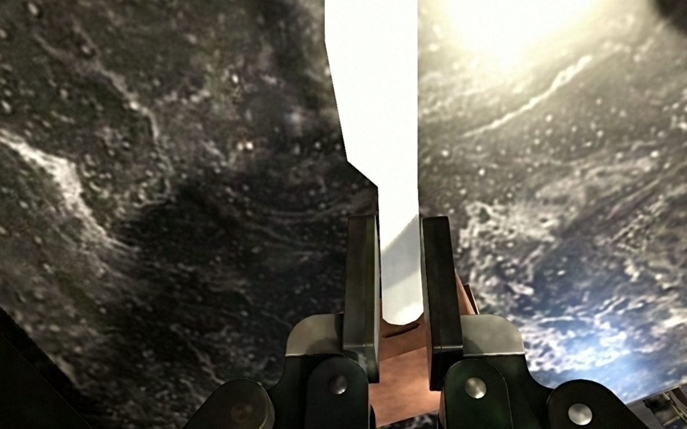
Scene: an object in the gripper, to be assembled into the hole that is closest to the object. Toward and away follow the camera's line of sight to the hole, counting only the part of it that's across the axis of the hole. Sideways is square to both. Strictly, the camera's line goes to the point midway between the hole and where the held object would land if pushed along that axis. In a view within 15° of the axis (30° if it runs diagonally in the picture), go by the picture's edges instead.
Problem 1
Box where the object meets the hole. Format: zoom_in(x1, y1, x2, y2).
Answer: zoom_in(310, 200, 490, 380)
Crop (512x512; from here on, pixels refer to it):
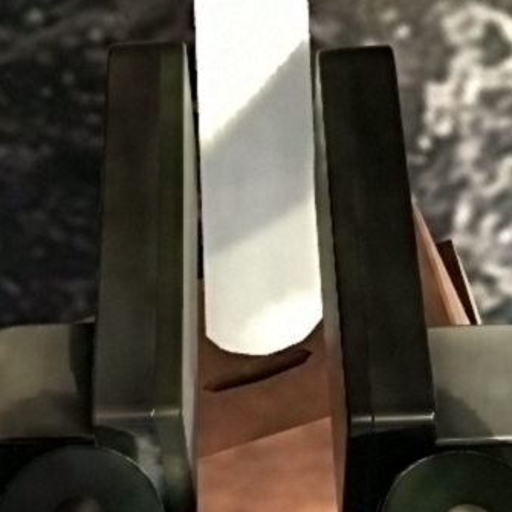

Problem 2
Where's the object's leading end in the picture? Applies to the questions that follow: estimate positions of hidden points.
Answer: [267, 348]

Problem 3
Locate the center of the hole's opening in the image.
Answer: [257, 372]

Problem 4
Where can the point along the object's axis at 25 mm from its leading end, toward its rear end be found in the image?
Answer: [256, 234]

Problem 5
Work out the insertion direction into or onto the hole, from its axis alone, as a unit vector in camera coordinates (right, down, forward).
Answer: [0.39, 0.64, 0.66]

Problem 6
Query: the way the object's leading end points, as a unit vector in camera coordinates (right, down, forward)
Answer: [0.13, 0.61, 0.78]

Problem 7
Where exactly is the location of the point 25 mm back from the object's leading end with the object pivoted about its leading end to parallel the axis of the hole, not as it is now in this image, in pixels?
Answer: [190, 225]

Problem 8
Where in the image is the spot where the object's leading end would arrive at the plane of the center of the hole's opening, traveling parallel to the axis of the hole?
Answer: [288, 382]

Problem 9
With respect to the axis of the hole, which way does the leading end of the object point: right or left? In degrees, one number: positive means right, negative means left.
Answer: -12

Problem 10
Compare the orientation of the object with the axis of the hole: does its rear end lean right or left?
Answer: right

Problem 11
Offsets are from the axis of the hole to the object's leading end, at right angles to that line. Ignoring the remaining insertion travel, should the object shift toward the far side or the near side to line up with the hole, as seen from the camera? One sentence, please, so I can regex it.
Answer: It should shift toward the far side.

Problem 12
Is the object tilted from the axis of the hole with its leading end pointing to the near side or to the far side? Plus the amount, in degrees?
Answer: 12 deg to the far side

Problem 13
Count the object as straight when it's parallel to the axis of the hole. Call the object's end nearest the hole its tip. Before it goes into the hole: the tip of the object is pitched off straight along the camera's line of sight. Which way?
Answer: Away from the lens
